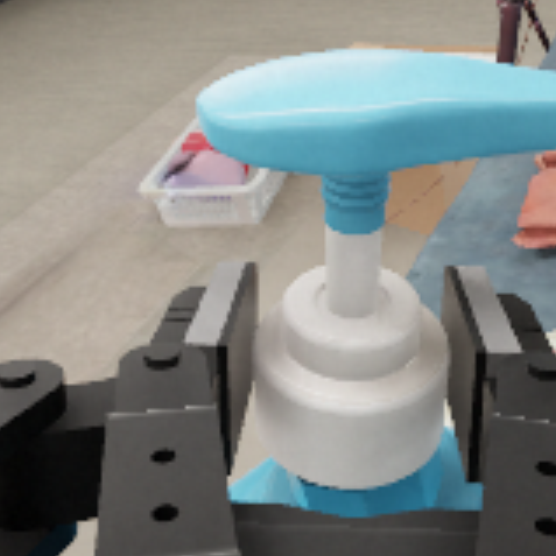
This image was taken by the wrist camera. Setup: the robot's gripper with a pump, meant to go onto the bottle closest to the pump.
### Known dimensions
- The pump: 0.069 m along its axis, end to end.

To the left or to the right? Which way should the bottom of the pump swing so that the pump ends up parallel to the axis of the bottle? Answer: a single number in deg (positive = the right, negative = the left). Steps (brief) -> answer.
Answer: Bottom at (348, 413)
50 mm back along its center line: (355, 181)
If it were straight, that would be at (292, 189)
The difference has a component of 62.9 px to the right
At about 6.31 px/mm, that's 62.9 / 6.31 = 10.0 mm
Its top leans asin(10.0 / 50) = 12° that way, so its bottom points to the left
Answer: 12
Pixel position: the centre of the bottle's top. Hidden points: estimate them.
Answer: (354, 430)
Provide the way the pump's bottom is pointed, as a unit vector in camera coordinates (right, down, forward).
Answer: [0.01, 0.86, 0.51]
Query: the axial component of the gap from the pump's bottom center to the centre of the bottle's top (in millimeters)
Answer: 4.3
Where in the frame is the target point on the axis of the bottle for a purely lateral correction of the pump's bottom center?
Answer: (350, 414)
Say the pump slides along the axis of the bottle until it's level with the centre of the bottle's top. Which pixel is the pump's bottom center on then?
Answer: (352, 429)
